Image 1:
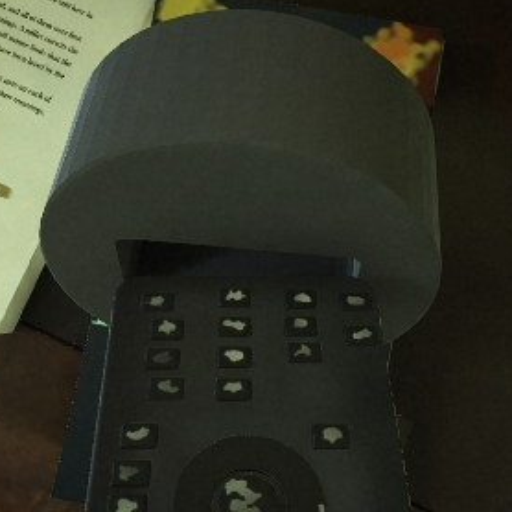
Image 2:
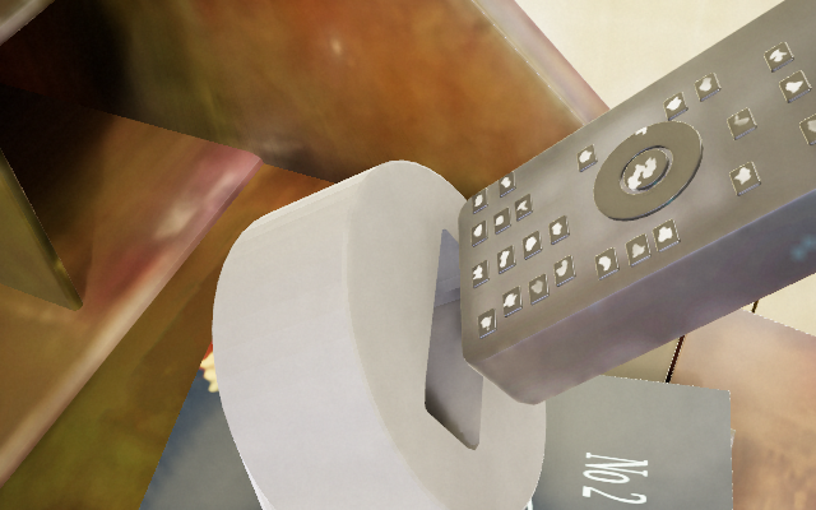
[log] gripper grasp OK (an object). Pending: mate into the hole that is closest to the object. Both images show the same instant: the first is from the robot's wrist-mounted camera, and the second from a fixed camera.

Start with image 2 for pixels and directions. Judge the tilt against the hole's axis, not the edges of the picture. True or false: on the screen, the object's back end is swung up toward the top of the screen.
True
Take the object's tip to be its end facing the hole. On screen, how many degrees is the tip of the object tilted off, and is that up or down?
10°, down
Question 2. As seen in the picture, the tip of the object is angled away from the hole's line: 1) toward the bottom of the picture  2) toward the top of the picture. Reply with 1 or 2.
1
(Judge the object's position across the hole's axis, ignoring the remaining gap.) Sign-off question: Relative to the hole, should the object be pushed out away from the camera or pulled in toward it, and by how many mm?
Out away from the camera, 1.6 mm
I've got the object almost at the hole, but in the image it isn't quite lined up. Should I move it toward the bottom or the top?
bottom
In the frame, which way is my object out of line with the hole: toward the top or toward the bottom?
top
